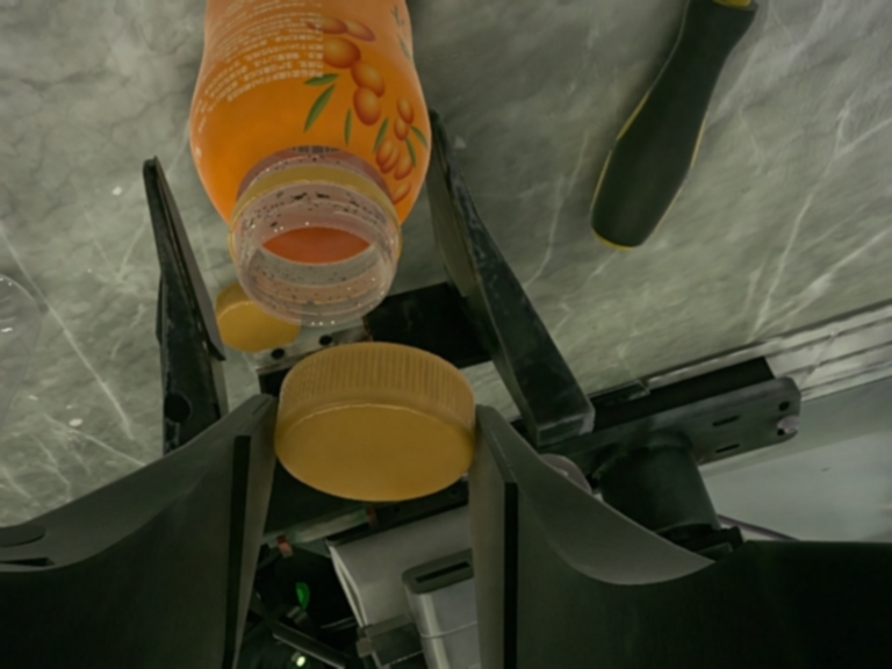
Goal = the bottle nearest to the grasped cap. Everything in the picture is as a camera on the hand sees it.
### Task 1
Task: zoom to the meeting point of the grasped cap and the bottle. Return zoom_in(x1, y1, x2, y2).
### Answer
zoom_in(90, 140, 540, 590)
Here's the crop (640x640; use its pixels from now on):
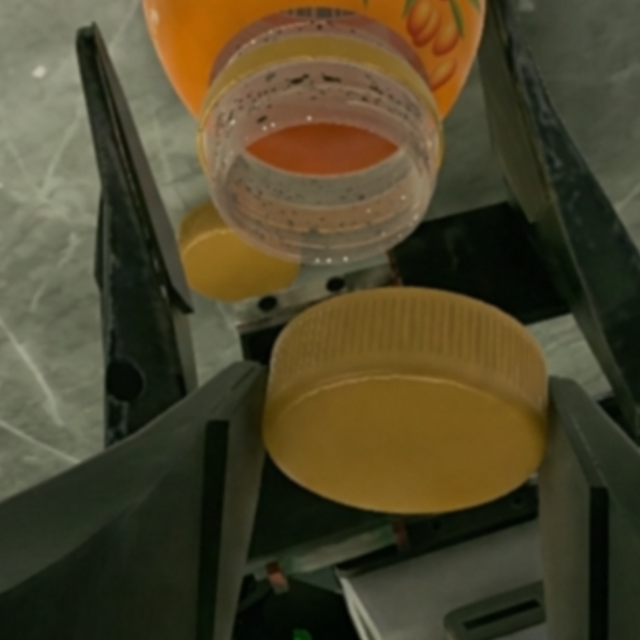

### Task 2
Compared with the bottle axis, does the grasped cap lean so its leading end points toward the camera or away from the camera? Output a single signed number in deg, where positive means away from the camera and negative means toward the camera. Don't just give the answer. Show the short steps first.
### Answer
If it were straight, the grasped cap would be seen about 57° from end-on
It's seen about 55° from end-on
Its back end leans 57 - 55 = 2° toward the camera, so its leading end points away from the camera
=> 2

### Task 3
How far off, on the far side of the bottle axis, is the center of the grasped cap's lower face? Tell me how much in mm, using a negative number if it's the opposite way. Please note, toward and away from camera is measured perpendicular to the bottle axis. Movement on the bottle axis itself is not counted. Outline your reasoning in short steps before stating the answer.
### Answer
Leading end at (411, 374), bottle at (324, 196)
Gap along the axis ≈ 31.3 mm
Pushed straight on, it lands at (396, 217)
Its miss has a component of 24.8 px away from the camera
Scale that way ≈ 4.19 px/mm
Offset = 24.8 / 4.19 = 5.9 mm
=> 5.9

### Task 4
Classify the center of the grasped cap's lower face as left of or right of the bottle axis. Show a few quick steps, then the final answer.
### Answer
Leading end at (411, 374), bottle at (324, 196)
Gap along the axis ≈ 31.3 mm
Pushed straight on, it lands at (396, 217)
Its miss has a component of 70.6 px right
Scale that way ≈ 6.15 px/mm
Offset = 70.6 / 6.15 = 11.5 mm
=> Right
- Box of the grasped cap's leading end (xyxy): [272, 286, 547, 444]
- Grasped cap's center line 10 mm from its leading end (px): (406, 432)
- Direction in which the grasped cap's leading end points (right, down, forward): [0.00, -0.76, 0.65]
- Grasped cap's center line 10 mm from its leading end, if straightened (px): (416, 433)
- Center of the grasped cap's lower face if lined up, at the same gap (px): (329, 357)
